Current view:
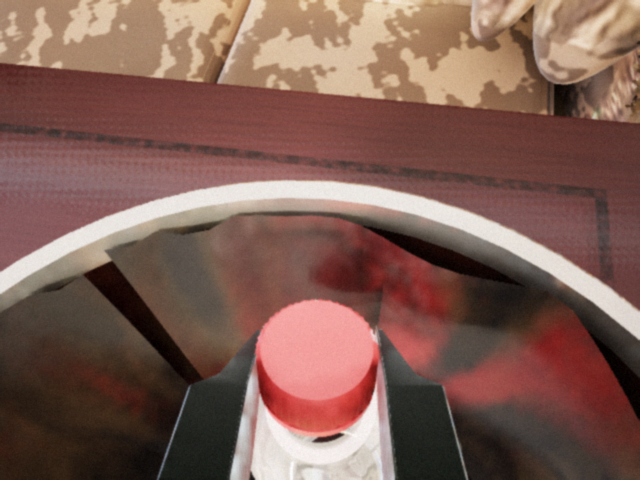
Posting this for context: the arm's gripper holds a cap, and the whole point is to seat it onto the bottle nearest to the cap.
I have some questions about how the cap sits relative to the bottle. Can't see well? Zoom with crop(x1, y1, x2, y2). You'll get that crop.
crop(230, 280, 430, 480)
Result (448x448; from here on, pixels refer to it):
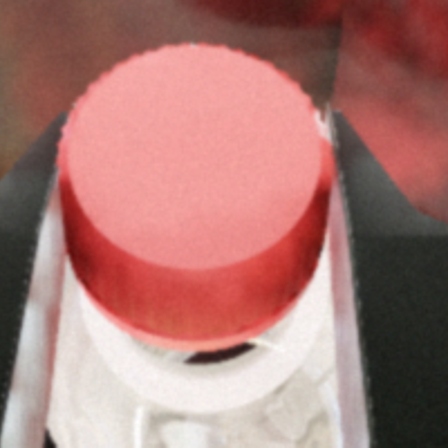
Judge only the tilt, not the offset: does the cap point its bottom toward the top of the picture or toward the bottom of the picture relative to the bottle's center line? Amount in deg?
12 degrees down
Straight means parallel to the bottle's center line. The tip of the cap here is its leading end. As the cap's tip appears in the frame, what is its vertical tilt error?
Tip tilted down
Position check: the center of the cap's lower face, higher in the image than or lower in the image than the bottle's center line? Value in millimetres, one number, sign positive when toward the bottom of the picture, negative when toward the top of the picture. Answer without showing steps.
-2.2
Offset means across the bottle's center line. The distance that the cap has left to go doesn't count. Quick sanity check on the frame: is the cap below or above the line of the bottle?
Above
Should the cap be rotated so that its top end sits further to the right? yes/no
no
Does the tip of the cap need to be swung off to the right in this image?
Yes.
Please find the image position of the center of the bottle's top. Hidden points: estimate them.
(203, 276)
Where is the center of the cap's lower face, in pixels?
(194, 224)
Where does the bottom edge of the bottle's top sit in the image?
(203, 411)
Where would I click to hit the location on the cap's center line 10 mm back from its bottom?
(194, 183)
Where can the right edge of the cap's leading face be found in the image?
(323, 226)
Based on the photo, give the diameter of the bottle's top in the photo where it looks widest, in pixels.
256
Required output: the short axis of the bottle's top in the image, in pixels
248
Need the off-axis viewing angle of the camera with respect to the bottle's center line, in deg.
13
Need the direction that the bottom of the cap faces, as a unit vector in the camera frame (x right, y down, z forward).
[0.00, 0.65, 0.76]
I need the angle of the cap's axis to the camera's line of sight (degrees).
27
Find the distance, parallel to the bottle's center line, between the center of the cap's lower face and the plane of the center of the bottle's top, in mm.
Can't tell exactly when looking along the axis: roughly 8 to 26 mm. A look from the side would settle it.
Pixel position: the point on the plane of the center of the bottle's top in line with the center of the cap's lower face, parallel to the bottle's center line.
(201, 258)
